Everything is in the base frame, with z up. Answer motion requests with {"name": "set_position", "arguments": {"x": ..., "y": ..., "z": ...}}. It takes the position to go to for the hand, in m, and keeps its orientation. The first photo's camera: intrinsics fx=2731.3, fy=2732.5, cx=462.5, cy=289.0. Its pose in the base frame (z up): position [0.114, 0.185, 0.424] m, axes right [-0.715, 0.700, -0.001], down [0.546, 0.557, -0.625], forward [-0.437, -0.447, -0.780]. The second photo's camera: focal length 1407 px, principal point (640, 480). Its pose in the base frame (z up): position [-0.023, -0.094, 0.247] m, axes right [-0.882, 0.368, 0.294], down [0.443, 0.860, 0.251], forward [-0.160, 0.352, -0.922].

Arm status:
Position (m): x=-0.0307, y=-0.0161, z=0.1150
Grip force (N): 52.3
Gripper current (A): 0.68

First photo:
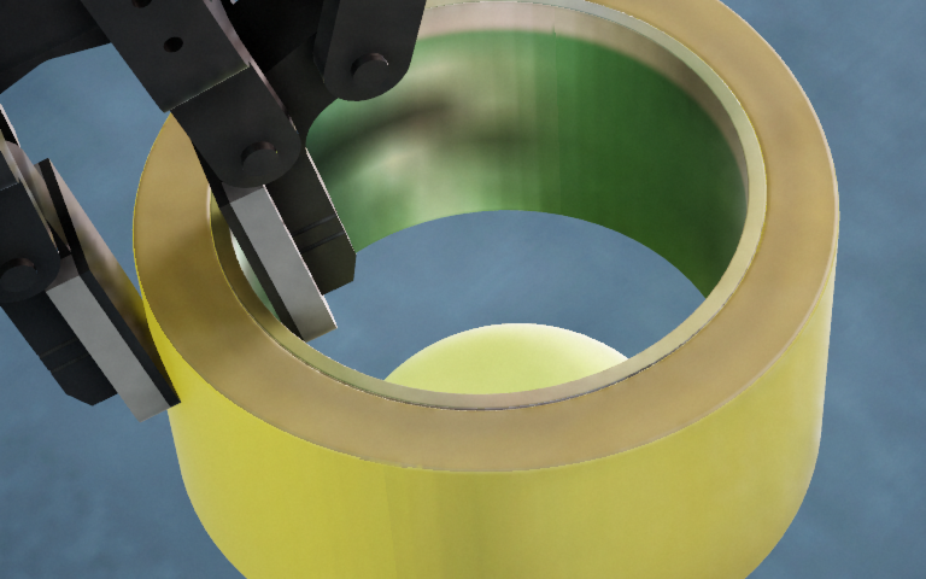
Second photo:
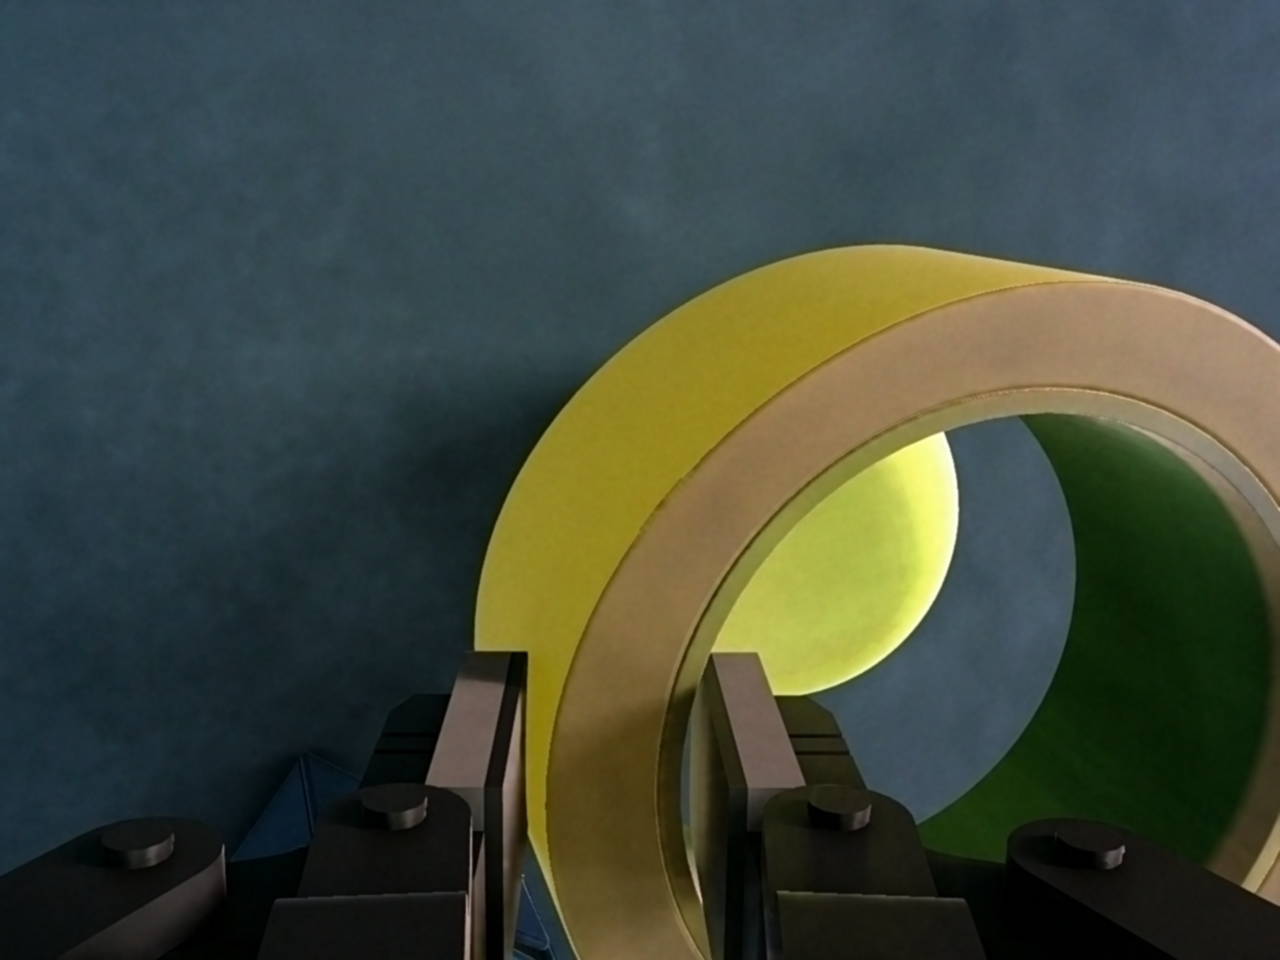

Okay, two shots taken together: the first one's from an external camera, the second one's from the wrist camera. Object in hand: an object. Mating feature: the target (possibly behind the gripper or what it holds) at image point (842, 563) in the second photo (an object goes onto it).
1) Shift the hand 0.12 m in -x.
{"name": "set_position", "arguments": {"x": -0.1507, "y": -0.0161, "z": 0.1150}}

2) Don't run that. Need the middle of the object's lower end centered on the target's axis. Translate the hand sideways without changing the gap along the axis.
{"name": "set_position", "arguments": {"x": -0.0366, "y": -0.0169, "z": 0.1150}}
